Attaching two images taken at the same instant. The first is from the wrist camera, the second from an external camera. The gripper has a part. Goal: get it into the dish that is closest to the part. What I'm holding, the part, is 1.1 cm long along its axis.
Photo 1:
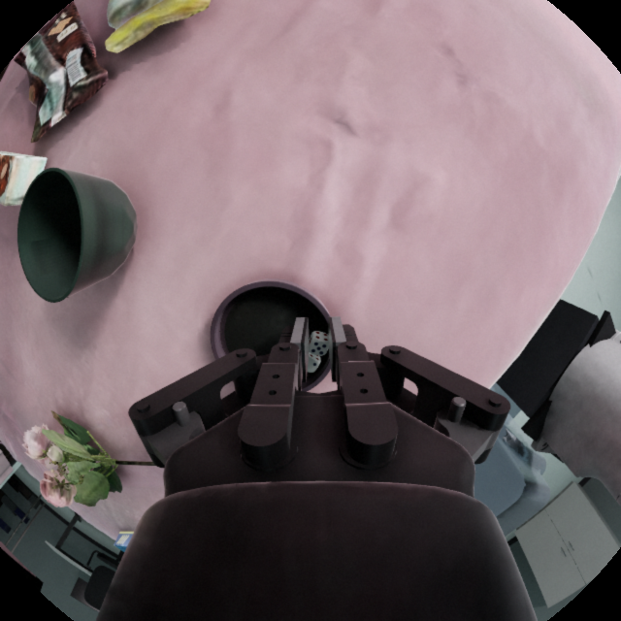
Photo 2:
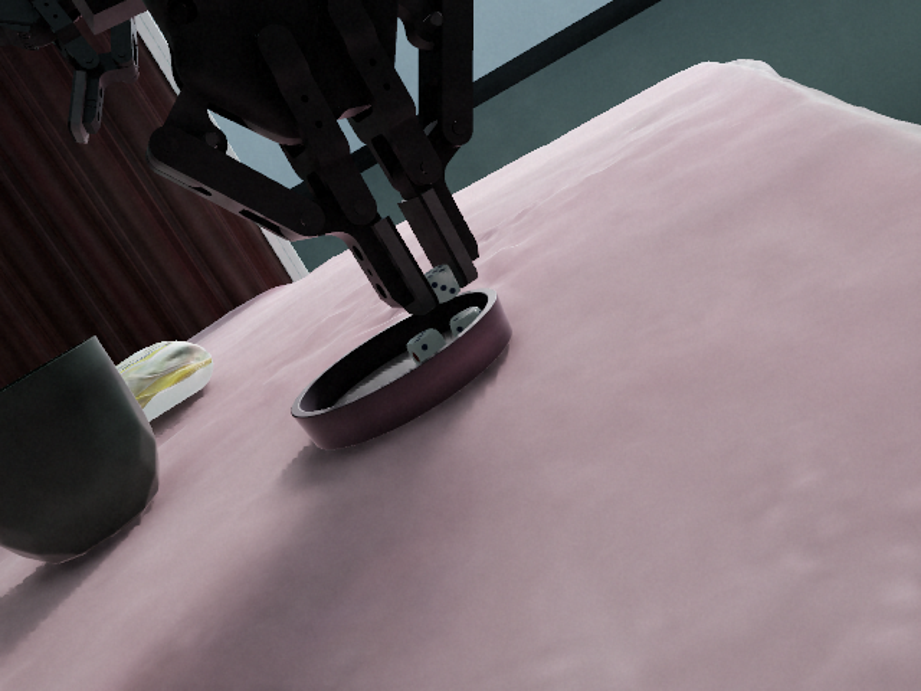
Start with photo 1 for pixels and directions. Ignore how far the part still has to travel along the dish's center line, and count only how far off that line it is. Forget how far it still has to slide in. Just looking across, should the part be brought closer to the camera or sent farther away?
farther away

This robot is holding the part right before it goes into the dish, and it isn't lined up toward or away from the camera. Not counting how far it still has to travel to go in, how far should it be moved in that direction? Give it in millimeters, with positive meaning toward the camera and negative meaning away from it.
-12.2 mm

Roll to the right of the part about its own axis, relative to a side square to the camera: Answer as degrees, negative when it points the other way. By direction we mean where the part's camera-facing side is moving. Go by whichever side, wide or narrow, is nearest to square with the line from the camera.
19

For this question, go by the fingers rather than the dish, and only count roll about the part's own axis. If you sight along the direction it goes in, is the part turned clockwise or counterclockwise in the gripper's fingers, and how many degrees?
Clockwise, 20 degrees

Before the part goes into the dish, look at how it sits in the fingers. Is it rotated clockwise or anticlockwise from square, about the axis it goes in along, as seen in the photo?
It's rotated clockwise from square.

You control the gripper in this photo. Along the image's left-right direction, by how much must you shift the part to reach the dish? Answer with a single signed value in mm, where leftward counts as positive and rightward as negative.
+28.0 mm

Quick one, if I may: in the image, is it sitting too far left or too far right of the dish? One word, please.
right

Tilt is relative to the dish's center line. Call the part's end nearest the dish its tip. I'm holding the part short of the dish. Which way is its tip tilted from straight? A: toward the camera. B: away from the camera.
A

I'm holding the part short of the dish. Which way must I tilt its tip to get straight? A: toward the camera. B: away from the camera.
B

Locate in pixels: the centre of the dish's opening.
[271, 345]

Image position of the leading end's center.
[318, 338]

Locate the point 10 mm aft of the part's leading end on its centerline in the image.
[318, 347]

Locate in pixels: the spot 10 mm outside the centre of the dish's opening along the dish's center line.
[269, 352]

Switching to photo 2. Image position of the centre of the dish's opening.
[392, 348]

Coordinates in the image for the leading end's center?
[447, 296]

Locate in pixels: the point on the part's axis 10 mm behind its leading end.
[435, 273]

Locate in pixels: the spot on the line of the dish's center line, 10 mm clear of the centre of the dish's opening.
[378, 324]

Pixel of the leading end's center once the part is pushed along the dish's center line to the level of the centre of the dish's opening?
[452, 304]

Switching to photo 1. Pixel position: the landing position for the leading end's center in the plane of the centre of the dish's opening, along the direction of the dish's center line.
[318, 336]
